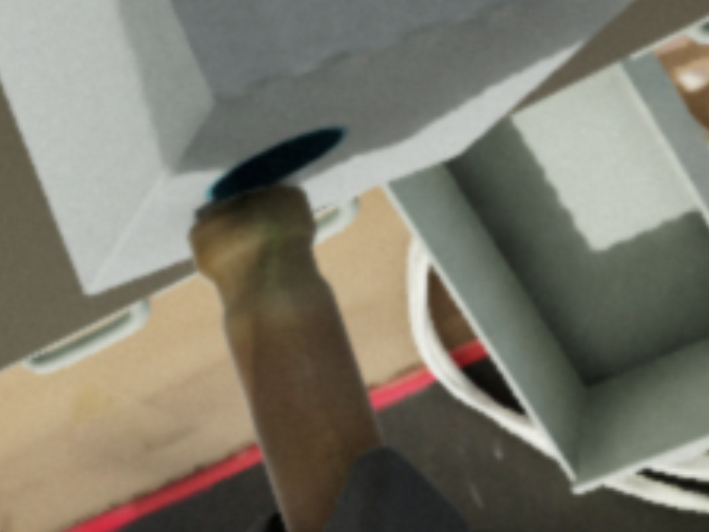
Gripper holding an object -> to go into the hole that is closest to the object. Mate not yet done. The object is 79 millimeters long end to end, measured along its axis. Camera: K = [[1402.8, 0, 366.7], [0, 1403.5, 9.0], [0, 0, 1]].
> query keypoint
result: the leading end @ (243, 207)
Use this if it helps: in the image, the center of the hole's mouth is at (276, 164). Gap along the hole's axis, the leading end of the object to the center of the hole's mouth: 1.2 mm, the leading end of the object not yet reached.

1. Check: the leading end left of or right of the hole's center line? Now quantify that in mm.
left, 5.2 mm

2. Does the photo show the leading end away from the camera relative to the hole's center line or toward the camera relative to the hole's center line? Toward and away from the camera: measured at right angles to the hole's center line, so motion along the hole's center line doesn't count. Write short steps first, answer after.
Leading end at (243, 207), hole at (276, 164)
Gap along the axis ≈ 1.2 mm
Pushed straight in, it lands at (239, 198)
Its miss has a component of 15.2 px away from the camera
Scale that way ≈ 1.85 px/mm
Offset = 15.2 / 1.85 = 8.2 mm
Answer: away

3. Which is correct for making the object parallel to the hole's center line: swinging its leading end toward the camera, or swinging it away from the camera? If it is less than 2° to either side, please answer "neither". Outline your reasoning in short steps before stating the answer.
If it were straight, the object would be seen about 79° from end-on
It's seen about 71° from end-on
Its rear end leans 79 - 71 = 8° toward the camera, so its leading end points away from the camera
Answer: toward

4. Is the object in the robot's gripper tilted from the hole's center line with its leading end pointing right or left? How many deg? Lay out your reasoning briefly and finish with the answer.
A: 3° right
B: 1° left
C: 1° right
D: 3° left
Leading end at (243, 207)
20 mm back along its center line: (308, 377)
If it were straight, that would be at (317, 377)
The difference has a component of 8.5 px left
At about 9.57 px/mm, that's 8.5 / 9.57 = 0.9 mm
Its rear end leans asin(0.9 / 20) = 3° that way, so its leading end points right
Answer: A

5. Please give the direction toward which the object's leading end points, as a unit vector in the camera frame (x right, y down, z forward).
[-0.37, -0.83, 0.41]

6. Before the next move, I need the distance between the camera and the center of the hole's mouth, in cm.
14.9 cm
